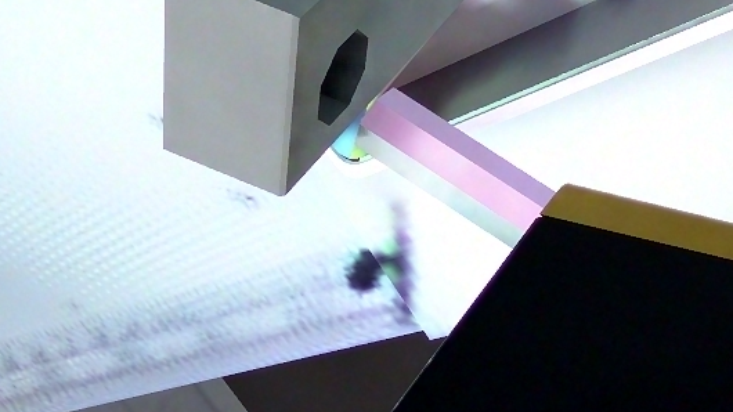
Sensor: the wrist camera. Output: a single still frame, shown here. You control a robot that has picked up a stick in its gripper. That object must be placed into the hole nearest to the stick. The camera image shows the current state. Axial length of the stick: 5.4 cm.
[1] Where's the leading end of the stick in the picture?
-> (378,118)
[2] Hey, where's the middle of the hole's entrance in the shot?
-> (343,77)
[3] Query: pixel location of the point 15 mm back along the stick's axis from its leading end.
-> (491,192)
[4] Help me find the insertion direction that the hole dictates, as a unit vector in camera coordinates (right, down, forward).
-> [-0.93, -0.36, 0.12]
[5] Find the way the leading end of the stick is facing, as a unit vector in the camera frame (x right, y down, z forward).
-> [-0.84, -0.52, 0.18]
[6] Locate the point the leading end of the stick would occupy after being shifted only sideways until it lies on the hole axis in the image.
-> (377,91)
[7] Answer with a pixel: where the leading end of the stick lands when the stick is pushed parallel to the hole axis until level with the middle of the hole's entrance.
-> (344,105)
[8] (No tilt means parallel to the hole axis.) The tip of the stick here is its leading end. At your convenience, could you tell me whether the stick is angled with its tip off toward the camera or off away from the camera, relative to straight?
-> Away
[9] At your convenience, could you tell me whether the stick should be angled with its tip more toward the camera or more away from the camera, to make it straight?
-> Toward
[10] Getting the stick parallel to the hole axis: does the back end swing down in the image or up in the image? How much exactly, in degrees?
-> 11° up
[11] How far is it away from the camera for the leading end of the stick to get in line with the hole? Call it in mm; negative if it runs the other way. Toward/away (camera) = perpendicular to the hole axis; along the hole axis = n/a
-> -4
